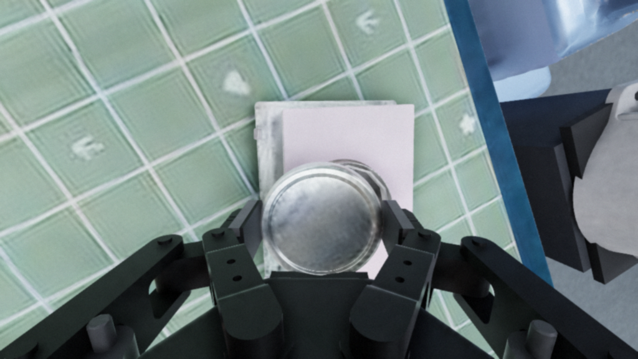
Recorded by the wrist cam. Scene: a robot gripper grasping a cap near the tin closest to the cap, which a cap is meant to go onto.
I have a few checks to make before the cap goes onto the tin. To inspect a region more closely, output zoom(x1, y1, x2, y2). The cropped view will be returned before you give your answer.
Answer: zoom(190, 79, 470, 359)
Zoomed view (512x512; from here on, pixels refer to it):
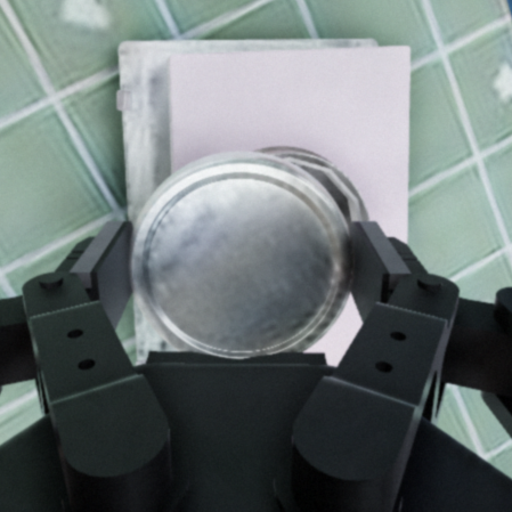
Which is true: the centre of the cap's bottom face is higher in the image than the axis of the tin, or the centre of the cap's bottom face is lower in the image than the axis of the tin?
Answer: Higher
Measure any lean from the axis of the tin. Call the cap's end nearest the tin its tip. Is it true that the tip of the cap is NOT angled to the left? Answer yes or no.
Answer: yes
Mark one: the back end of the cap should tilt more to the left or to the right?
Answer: right
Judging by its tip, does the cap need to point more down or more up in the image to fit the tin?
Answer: down
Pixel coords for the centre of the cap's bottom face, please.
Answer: [241, 257]
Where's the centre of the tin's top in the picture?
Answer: [285, 243]
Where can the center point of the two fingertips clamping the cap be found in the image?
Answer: [241, 250]
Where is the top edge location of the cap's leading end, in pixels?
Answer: [241, 150]
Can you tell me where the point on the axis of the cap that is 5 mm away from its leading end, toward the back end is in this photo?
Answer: [240, 264]
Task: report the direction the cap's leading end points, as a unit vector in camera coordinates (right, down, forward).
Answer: [0.02, -0.23, 0.97]
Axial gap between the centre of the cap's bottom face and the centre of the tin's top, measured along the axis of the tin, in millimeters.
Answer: 15.3 mm
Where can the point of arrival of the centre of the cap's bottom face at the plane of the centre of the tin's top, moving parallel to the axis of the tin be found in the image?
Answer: [231, 243]
